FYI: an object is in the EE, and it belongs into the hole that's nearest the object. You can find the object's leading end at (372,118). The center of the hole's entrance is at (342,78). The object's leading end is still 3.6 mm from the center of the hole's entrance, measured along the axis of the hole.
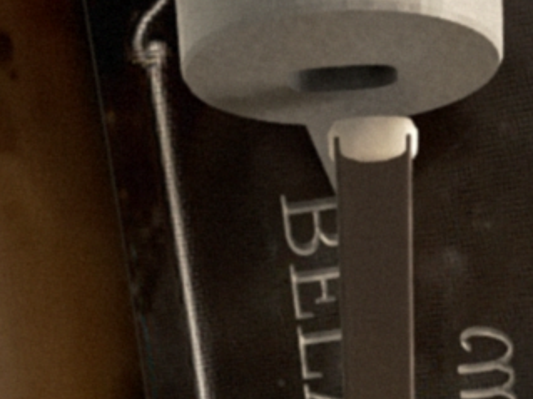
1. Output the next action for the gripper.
Tilt the object's back end 6° toward the viewer, pivoting on its leading end. Shift the object 2.9 mm to the left and 1.6 mm toward the viewer. Then push it straight in.
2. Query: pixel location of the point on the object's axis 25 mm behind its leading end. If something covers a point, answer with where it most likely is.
(377,355)
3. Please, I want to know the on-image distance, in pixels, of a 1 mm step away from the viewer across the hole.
3.4
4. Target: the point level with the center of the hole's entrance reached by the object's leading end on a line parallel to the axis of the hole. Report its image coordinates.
(370,82)
